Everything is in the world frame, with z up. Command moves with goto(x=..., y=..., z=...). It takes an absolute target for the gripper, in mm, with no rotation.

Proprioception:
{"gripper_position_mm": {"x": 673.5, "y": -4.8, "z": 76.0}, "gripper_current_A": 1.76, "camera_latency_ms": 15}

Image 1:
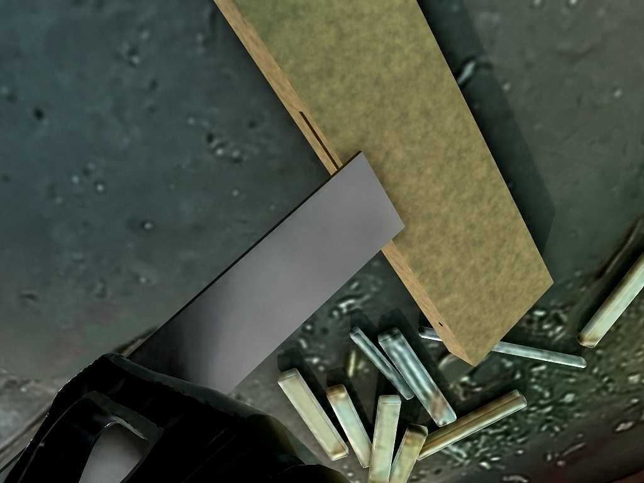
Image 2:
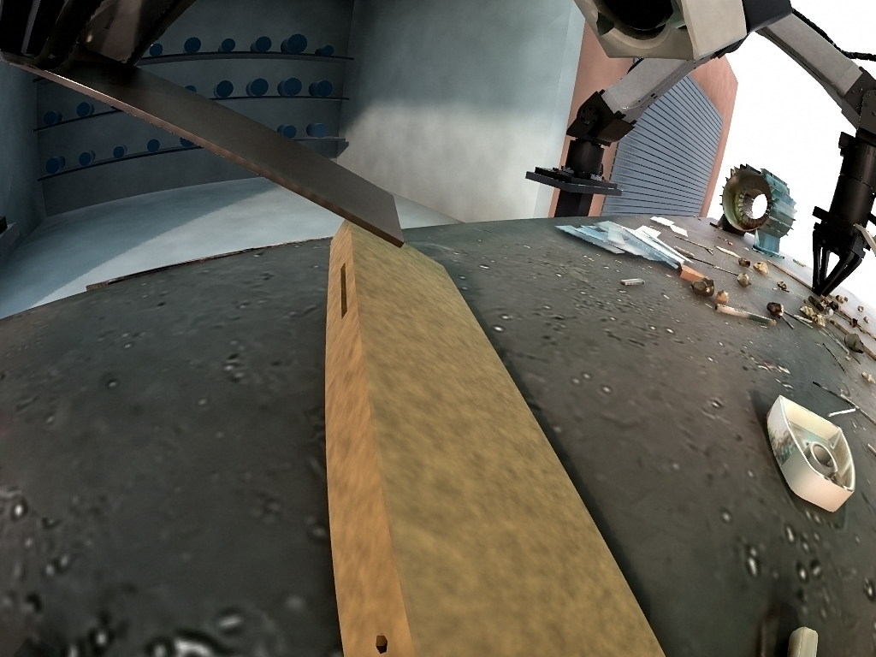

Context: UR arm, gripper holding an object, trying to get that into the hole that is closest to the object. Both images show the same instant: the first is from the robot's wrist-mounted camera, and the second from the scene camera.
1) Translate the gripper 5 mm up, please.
goto(x=673.5, y=-4.8, z=81.0)

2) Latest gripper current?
1.76 A
